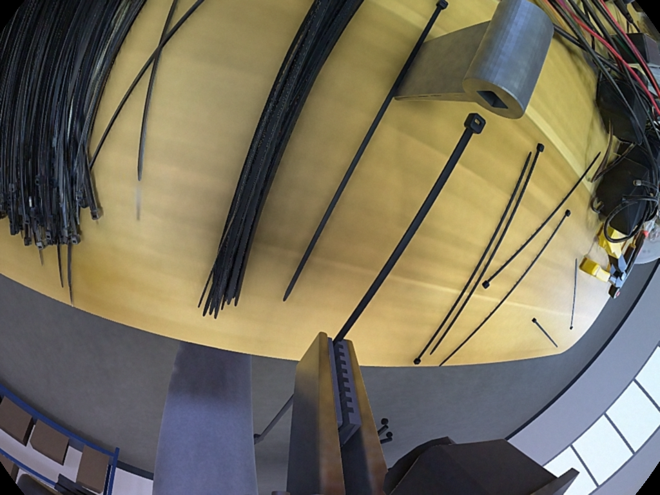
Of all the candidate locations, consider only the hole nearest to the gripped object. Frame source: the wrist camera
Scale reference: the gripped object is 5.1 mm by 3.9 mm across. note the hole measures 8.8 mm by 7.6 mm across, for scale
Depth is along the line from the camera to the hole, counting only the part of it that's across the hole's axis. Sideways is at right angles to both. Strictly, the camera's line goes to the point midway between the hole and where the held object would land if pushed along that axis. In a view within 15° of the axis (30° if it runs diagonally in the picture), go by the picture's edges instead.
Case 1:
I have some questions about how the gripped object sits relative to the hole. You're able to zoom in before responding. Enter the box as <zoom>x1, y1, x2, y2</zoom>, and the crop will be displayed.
<zoom>400, 80, 530, 210</zoom>
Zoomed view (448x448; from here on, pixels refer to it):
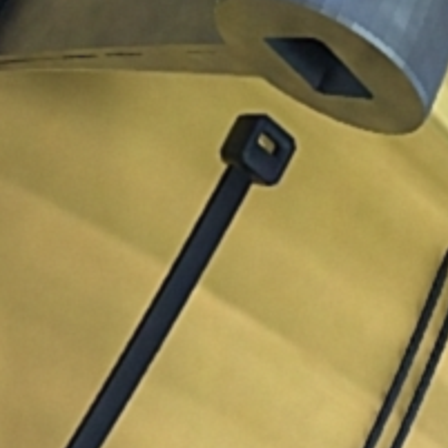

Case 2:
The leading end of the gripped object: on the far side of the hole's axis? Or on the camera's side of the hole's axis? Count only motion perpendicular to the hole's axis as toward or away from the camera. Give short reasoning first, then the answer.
Leading end at [270, 125], hole at [318, 67]
Gap along the axis ≈ 6.1 mm
Pushed straight in, it lands at [295, 73]
Its miss has a component of 16.0 px away from the camera
Scale that way ≈ 4.19 px/mm
Offset = 16.0 / 4.19 = 3.8 mm
Final answer: far side

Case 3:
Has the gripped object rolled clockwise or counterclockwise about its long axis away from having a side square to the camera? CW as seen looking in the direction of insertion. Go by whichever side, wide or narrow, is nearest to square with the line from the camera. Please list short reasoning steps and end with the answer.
Across its leading end, its midline runs from [251, 109] to [289, 142]
Square to the camera, that would run from [245, 111] to [295, 140]
So it's rolled about 31° clockwise
Final answer: clockwise

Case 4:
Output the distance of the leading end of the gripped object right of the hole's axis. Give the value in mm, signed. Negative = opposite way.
-1.7

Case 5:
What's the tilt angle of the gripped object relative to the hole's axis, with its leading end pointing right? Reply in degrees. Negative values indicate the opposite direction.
2

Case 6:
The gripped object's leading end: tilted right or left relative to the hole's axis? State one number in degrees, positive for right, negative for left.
2

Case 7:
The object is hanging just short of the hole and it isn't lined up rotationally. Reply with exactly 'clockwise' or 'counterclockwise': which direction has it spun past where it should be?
counterclockwise

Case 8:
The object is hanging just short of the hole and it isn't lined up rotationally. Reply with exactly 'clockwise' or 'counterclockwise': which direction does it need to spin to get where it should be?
clockwise

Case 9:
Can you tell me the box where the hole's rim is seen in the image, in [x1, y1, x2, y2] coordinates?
[259, 36, 377, 100]

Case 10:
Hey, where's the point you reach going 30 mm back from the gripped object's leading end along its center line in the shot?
[115, 403]

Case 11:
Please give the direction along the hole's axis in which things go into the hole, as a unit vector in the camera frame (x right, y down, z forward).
[0.43, -0.84, -0.33]

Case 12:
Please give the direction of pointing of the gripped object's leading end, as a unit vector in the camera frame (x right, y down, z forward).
[0.46, -0.82, -0.34]

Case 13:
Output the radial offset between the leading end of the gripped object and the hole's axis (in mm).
4.2 mm
